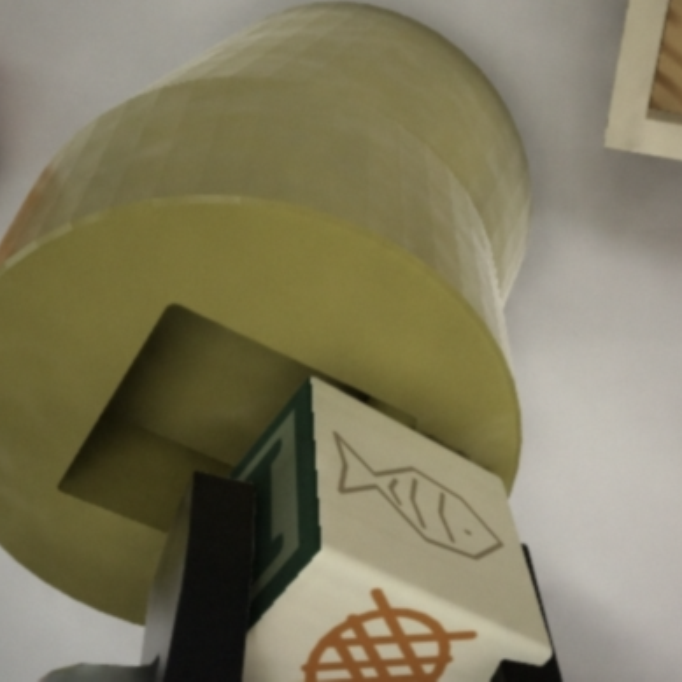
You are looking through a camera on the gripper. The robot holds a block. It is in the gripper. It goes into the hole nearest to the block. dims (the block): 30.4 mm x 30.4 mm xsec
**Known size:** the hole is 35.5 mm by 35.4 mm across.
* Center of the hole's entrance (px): [235, 454]
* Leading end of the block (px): [341, 506]
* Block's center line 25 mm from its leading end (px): [352, 655]
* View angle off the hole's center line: 41.7°
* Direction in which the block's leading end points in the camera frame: [-0.12, -0.51, 0.85]
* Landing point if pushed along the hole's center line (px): [342, 472]

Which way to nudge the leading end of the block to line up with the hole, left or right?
Left

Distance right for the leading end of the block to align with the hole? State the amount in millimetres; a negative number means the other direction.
-14.3

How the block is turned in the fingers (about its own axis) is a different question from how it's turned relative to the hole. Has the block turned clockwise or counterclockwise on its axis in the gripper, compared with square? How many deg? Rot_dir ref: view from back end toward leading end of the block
Clockwise, 14.9°

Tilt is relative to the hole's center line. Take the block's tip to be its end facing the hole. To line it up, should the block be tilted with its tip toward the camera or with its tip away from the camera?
Tilt it 4.1° with its tip toward the camera.

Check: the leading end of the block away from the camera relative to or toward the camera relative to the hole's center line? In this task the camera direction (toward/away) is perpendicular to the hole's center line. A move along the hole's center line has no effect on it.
Away

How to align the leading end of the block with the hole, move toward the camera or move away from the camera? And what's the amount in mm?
Toward, 1.5 mm

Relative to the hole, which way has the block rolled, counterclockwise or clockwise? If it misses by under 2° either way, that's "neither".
Clockwise

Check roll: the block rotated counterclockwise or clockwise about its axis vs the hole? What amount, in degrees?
Clockwise, 4.7°

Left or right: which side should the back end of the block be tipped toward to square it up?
Left
